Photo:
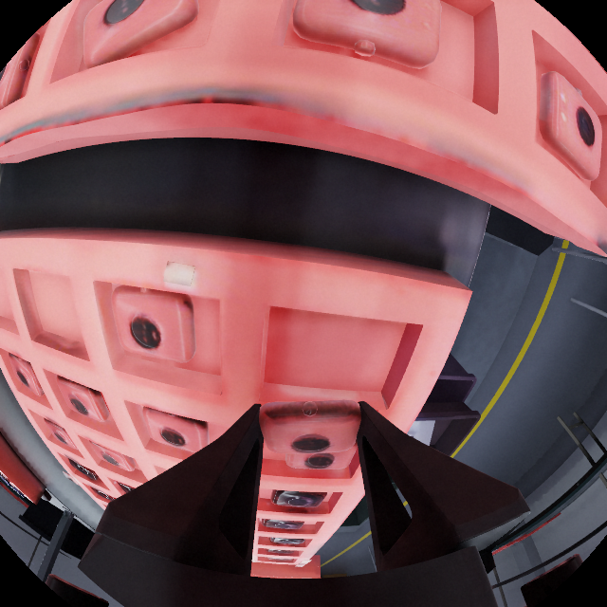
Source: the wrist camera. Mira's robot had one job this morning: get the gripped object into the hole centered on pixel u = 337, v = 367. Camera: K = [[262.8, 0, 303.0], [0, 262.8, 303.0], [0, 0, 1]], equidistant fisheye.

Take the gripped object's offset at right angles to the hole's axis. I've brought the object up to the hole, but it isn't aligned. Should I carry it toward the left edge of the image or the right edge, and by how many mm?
The right edge, 13.6 mm

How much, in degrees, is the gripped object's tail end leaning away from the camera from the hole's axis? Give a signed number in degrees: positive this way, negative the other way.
9

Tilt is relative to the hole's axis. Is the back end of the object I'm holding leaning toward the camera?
No.

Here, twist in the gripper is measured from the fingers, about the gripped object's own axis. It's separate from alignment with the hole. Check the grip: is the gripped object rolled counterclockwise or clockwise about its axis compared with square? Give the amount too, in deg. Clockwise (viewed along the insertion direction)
1° counterclockwise

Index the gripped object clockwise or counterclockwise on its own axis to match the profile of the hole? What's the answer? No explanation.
Clockwise

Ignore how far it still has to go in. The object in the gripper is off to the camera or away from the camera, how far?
Away from the camera, 23.4 mm.

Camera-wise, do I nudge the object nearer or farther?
nearer
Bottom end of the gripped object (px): (309, 422)
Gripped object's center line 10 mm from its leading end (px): (310, 441)
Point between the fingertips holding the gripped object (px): (309, 414)
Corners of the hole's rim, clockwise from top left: (264, 304), (424, 323), (388, 410), (258, 401)
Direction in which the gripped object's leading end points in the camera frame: [-0.01, -0.54, 0.84]
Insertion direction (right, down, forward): [-0.01, -0.41, 0.91]
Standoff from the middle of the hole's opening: 7.5 mm
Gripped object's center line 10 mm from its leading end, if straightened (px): (310, 440)
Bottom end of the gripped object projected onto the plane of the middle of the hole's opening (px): (309, 409)
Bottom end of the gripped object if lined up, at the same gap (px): (339, 379)
